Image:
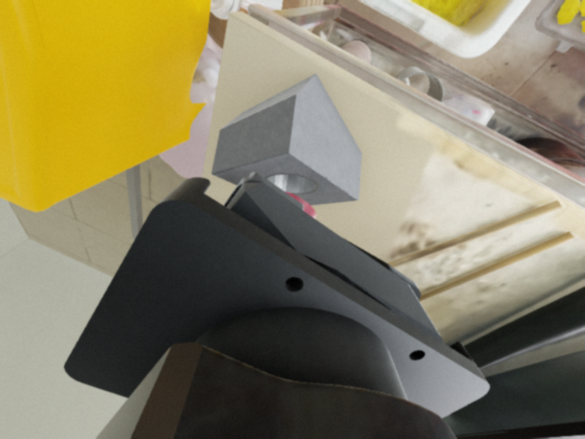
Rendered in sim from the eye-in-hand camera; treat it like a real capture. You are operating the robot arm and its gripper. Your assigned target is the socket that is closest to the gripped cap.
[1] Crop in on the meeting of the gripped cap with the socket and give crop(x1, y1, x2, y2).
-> crop(230, 110, 340, 220)
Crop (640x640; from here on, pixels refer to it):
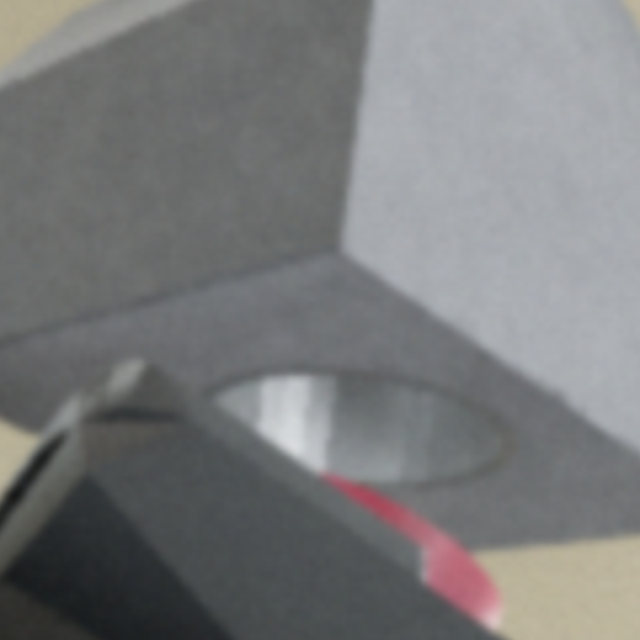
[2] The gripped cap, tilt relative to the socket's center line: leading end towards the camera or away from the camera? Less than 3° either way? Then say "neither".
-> Away
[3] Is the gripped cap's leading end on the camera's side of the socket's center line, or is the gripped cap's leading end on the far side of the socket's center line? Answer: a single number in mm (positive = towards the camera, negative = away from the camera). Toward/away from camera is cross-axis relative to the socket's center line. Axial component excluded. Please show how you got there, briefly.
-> Leading end at (363, 548), socket at (352, 434)
Gap along the axis ≈ 17.6 mm
Pushed straight in, it lands at (381, 401)
Its miss has a component of 35.6 px towards the camera
Scale that way ≈ 3.06 px/mm
Offset = 35.6 / 3.06 = 11.6 mm
Answer: +11.6
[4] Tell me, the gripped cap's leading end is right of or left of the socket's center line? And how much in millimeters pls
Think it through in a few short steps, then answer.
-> Leading end at (363, 548), socket at (352, 434)
Gap along the axis ≈ 17.6 mm
Pushed straight in, it lands at (381, 401)
Its miss has a component of 24.9 px right
Scale that way ≈ 8.49 px/mm
Offset = 24.9 / 8.49 = 2.9 mm
Answer: Right, 2.9 mm
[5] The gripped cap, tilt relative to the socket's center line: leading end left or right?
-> Right
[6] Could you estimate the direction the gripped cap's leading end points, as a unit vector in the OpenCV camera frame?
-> [0.46, -0.84, 0.28]
